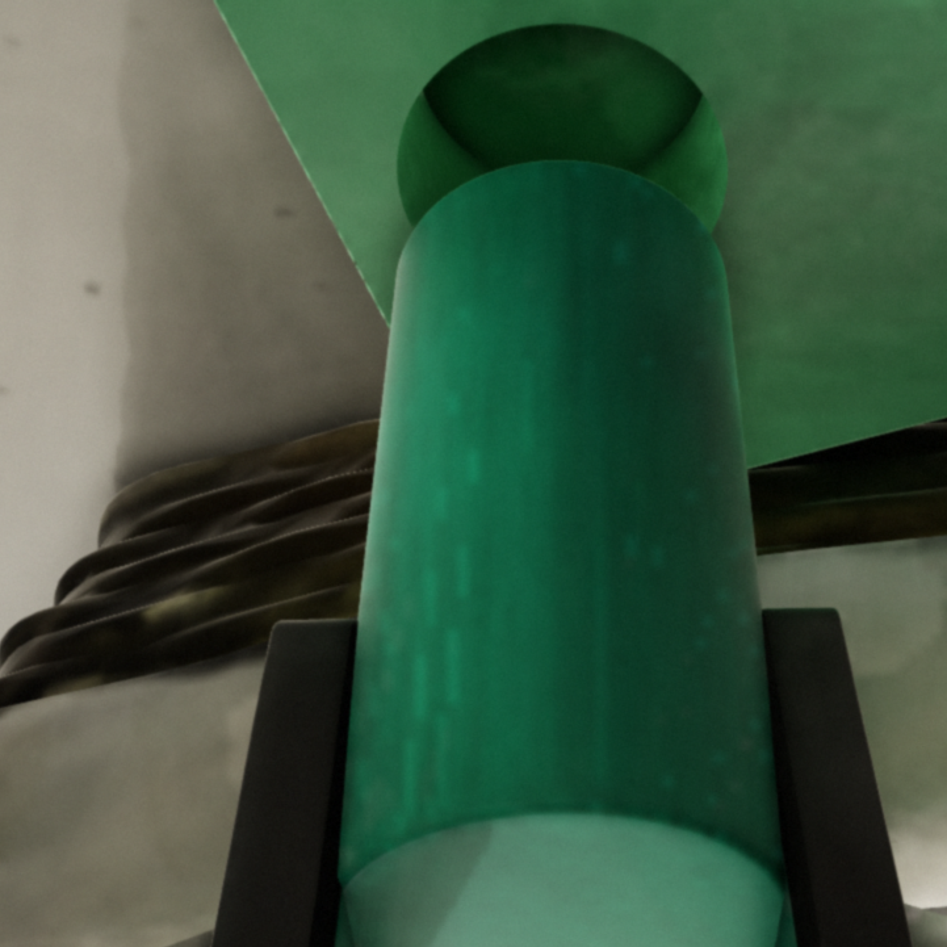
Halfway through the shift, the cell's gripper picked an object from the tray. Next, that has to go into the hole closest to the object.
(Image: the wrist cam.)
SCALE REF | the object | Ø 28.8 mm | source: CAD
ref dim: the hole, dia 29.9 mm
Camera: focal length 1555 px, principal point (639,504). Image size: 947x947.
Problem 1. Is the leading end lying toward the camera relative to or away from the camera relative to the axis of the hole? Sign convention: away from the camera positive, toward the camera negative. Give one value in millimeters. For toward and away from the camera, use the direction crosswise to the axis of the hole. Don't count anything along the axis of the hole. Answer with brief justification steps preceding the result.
Leading end at (562,294), hole at (563,179)
Gap along the axis ≈ 11.4 mm
Pushed straight in, it lands at (562,222)
Its miss has a component of 43.2 px away from the camera
Scale that way ≈ 9.43 px/mm
Offset = 43.2 / 9.43 = 4.6 mm
Answer: 4.6

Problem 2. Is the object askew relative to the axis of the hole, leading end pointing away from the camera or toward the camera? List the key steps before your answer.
Leading end at (562,294)
50 mm back along its center line: (561,789)
If it were straight, that would be at (561,749)
The difference has a component of 41.9 px away from the camera
At about 9.5 px/mm, that's 41.9 / 9.5 = 4.4 mm
Its rear end leans asin(4.4 / 50) = 5° that way, so its leading end points toward the camera
Answer: Toward

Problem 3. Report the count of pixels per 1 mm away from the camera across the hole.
9.6

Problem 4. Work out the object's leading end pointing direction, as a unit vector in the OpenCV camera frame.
[-0.03, -0.74, 0.67]

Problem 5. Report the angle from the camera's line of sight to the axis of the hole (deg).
31°

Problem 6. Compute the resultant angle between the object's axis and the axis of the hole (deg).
5°
